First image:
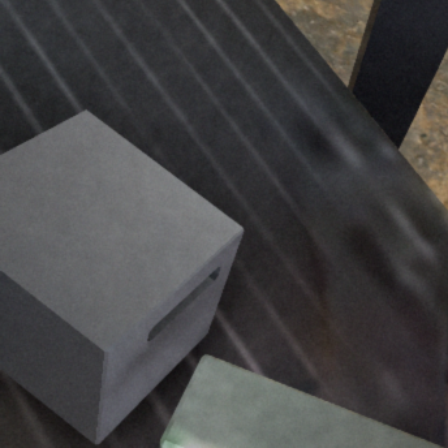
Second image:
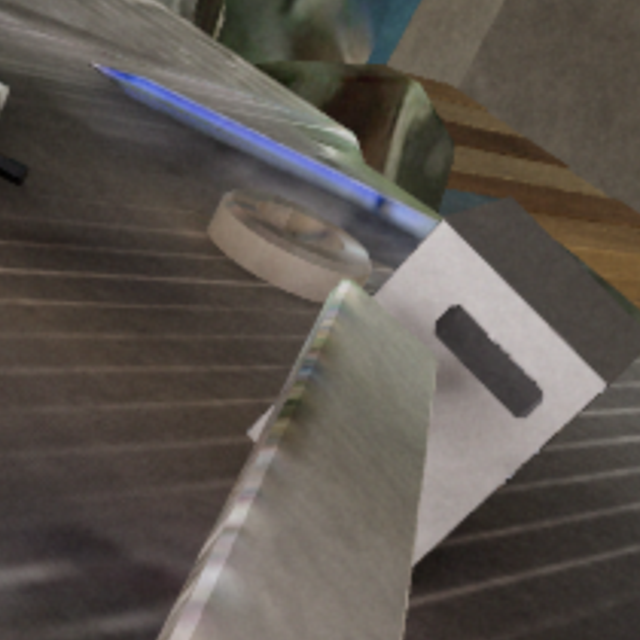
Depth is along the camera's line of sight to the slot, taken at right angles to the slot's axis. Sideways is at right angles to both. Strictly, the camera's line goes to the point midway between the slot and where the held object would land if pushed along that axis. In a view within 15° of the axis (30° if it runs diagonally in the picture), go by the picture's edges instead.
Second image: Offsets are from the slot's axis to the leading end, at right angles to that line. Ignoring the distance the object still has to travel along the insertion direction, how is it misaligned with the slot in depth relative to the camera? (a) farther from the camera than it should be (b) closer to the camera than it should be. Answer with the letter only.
a
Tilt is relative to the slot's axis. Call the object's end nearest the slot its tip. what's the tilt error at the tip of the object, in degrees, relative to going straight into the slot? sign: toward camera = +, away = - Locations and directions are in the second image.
-10°
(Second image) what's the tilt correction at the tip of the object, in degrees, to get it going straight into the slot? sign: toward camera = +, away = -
+10°
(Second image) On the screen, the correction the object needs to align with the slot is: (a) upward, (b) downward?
(b) downward
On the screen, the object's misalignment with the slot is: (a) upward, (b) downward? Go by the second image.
(a) upward
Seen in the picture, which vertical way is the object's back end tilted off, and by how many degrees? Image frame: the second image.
Down, 11°
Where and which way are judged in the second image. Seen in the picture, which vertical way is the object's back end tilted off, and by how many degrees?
Down, 11°
